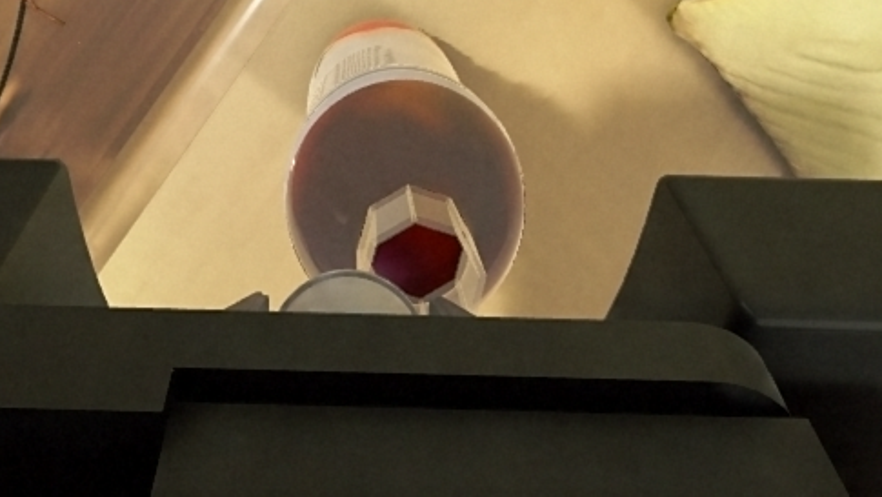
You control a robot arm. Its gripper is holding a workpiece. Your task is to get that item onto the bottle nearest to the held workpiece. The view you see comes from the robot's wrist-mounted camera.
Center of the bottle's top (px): (421, 282)
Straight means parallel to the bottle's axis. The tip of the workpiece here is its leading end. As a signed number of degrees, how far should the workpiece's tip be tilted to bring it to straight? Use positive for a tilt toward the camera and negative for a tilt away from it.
+7°
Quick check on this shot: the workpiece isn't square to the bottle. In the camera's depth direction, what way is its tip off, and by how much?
Away from the camera, 7°
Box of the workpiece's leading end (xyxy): [264, 268, 430, 458]
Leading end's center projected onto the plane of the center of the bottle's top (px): (347, 345)
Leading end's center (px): (347, 360)
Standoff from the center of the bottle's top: 6 mm
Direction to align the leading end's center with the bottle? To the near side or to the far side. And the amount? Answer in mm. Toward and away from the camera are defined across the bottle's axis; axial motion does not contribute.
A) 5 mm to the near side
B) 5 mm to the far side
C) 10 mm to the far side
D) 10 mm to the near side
D
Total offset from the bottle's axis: 19 mm
